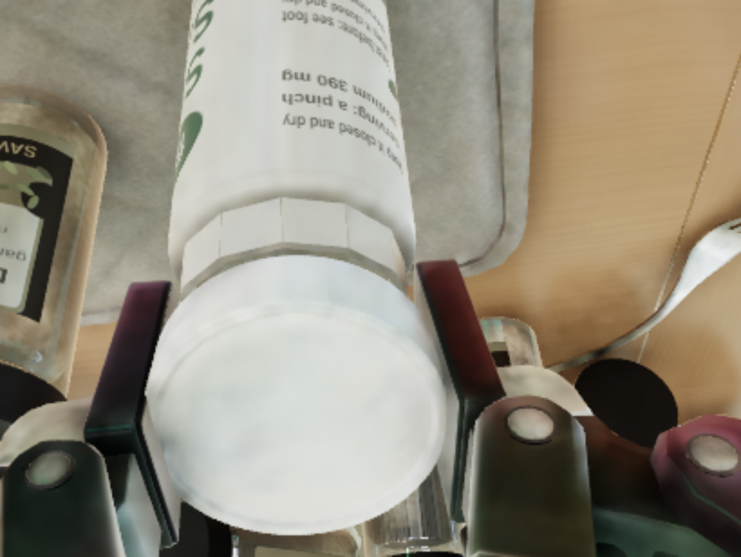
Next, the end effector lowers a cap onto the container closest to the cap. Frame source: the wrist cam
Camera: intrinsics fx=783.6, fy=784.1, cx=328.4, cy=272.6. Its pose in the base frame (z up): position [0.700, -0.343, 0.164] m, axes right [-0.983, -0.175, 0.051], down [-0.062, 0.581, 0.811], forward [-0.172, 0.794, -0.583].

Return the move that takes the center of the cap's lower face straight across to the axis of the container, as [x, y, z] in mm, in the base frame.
[0.3, -0.4, 0.0]
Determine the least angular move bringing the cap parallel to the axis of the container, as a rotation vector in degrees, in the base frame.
[-23, -4, 0]
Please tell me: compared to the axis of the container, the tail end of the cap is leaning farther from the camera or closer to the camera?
closer
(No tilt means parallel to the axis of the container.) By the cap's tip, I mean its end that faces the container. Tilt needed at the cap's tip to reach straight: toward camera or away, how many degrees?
Toward, 23°
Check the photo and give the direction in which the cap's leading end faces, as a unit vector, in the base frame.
[-0.07, 0.39, -0.92]
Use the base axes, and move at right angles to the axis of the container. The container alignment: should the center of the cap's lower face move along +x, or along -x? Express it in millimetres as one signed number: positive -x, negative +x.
0
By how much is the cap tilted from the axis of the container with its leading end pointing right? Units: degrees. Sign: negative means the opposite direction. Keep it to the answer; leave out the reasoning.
0
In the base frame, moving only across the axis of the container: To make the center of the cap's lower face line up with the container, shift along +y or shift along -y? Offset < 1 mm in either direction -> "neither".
neither
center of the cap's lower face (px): (297, 376)
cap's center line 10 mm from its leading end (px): (298, 421)
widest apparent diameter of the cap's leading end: 283 px
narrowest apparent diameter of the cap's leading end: 222 px
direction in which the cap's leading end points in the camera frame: [-0.05, -0.51, 0.86]
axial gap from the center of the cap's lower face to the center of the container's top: 11 mm
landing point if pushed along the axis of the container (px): (295, 314)
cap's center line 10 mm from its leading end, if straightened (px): (299, 439)
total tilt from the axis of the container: 23°
